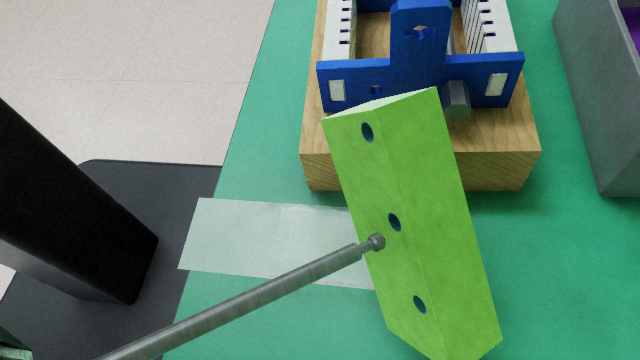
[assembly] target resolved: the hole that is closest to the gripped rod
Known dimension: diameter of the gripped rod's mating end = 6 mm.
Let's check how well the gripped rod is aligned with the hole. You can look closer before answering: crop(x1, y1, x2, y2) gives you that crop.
crop(300, 180, 440, 320)
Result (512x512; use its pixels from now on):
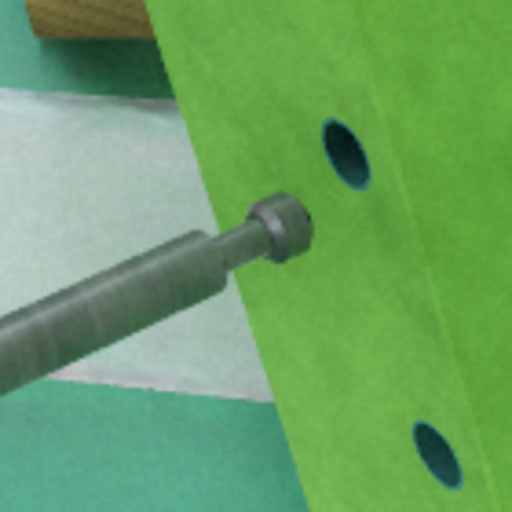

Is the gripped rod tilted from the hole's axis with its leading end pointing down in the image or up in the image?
Down

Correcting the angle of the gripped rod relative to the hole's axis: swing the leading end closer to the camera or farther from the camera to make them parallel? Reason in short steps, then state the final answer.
If it were straight, the gripped rod would be seen about 65° from end-on
It's seen about 60° from end-on
Its rear end leans 65 - 60 = 5° closer to the camera, so its leading end points farther from the camera
Answer: Closer

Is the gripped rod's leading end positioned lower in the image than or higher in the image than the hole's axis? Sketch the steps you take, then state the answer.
Leading end at (298, 218), hole at (345, 154)
Gap along the axis ≈ 7.1 mm
Pushed straight in, it lands at (360, 186)
Its miss has a component of 35.5 px down in the image
Scale that way ≈ 10.94 px/mm
Offset = 35.5 / 10.94 = 3.2 mm
Answer: Lower
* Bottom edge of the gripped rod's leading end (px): (312, 249)
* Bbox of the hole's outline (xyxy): [324, 121, 368, 187]
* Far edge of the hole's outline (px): (331, 162)
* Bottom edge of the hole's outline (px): (362, 186)
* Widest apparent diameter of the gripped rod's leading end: 67 px
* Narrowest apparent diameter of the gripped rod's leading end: 33 px
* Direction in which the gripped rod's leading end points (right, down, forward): [0.85, -0.30, 0.43]
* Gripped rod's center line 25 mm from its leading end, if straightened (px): (60, 339)
